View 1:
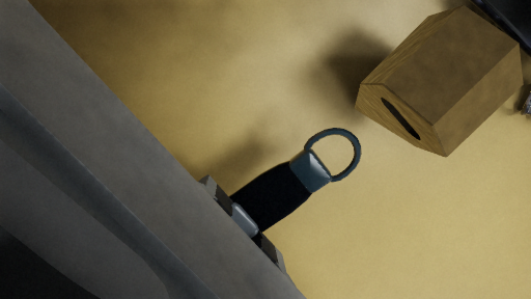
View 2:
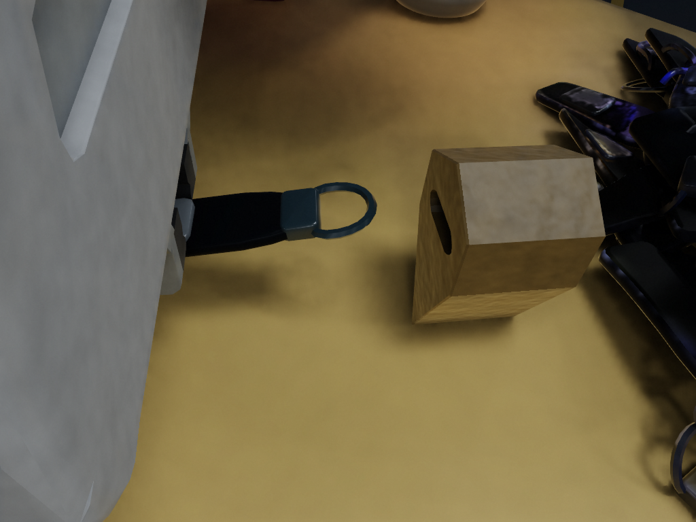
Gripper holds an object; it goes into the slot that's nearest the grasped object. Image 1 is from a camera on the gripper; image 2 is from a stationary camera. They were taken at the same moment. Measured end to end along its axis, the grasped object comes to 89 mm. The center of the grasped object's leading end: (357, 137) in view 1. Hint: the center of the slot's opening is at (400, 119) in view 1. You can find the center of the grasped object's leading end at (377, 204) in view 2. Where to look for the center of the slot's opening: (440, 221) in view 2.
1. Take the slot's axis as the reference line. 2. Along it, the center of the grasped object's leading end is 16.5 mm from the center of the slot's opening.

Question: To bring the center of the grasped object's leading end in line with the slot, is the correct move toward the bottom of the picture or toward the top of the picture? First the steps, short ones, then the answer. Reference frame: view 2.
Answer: Leading end at (377, 204), slot at (440, 221)
Gap along the axis ≈ 16.5 mm
Pushed straight in, it lands at (434, 201)
Its miss has a component of 19.8 px toward the top of the picture
Scale that way ≈ 3.63 px/mm
Offset = 19.8 / 3.63 = 5.5 mm
Answer: down
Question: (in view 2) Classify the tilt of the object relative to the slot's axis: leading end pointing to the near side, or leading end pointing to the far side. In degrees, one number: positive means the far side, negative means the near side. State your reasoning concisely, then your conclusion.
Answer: If it were straight, the object would be seen about 78° from end-on
It's seen about 91° from end-on
Its back end leans 91 - 78 = 13° to the far side, so its leading end points to the near side
Answer: -13
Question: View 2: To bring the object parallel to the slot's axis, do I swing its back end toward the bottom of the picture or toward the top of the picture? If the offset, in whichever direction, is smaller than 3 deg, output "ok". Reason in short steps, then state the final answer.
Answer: Leading end at (377, 204)
50 mm back along its center line: (200, 226)
If it were straight, that would be at (190, 214)
The difference has a component of 12.1 px toward the bottom of the picture
At about 3.69 px/mm, that's 12.1 / 3.69 = 3.3 mm
Its back end leans asin(3.3 / 50) = 4° that way, so its leading end points toward the top of the picture
Answer: up
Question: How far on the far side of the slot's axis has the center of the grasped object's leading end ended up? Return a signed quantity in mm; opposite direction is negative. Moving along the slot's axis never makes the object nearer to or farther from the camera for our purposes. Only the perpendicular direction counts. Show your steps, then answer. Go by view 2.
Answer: View 2: leading end at (377, 204), slot at (440, 221)
View 1: leading end at (357, 137), slot at (400, 119)
Let g be the gap along the axis, d the offset away from view 2's camera, and s the offset downward in view 2
s ≈ -5.5 mm
In view 2 it looks 17.0 mm out along the axis: 0.95 g + 0.31 d + 0.01 s = 17.0
In view 1 it looks -6.2 mm across the axis (down is positive): -0.92 d + 0.38 s = -6.2
Solving: g = 16.5 mm, d = 4.5 mm
Answer: +4.5
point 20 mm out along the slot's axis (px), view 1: (361, 157)
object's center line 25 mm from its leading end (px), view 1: (302, 175)
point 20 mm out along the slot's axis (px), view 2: (368, 225)
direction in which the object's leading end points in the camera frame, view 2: [0.99, -0.11, -0.07]
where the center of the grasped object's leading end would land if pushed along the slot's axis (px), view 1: (389, 106)
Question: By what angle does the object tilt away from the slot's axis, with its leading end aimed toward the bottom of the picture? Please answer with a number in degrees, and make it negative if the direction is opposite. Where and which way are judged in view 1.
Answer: +10
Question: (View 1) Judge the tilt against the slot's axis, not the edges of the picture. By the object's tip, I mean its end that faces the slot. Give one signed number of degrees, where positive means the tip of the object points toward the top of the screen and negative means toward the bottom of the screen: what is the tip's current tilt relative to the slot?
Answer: -10
